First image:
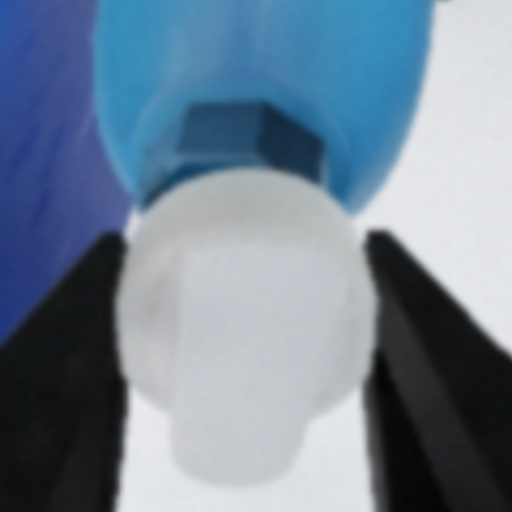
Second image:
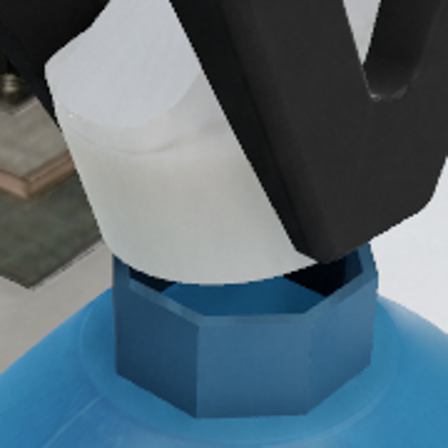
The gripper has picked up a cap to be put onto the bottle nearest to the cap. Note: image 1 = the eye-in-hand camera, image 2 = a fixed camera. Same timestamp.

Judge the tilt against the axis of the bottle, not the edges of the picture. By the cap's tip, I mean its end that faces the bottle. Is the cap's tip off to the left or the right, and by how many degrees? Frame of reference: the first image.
The left, 5.5°
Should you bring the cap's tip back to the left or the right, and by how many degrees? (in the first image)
The right, 5.5°
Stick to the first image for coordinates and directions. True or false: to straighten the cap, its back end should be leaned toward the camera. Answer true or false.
false
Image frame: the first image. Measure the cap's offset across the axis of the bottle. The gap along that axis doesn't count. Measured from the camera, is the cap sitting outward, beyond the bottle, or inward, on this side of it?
Outward
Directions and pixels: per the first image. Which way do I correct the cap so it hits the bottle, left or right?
left
